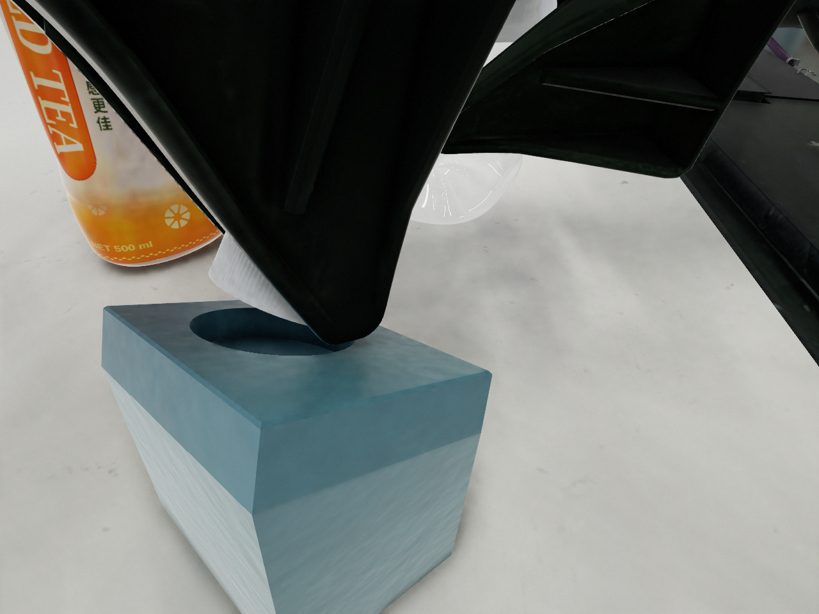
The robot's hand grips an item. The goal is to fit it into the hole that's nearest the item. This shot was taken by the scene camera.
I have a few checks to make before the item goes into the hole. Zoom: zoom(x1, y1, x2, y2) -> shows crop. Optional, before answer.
zoom(100, 160, 420, 480)
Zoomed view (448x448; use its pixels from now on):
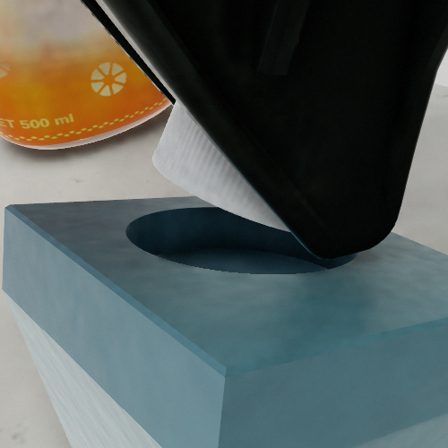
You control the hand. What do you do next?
Swing the item's tail end 16° left, pivoting on its leading end. Then guide it straight in.
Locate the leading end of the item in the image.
(250, 194)
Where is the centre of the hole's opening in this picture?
(246, 236)
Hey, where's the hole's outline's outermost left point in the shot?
(127, 226)
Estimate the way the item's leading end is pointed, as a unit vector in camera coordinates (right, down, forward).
[-0.41, 0.90, 0.14]
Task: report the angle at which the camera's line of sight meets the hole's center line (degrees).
74°
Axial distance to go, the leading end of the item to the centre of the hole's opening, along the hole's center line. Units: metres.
0.0066 m
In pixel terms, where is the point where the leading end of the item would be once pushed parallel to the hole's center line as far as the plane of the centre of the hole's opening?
(246, 235)
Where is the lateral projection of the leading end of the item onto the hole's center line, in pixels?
(250, 195)
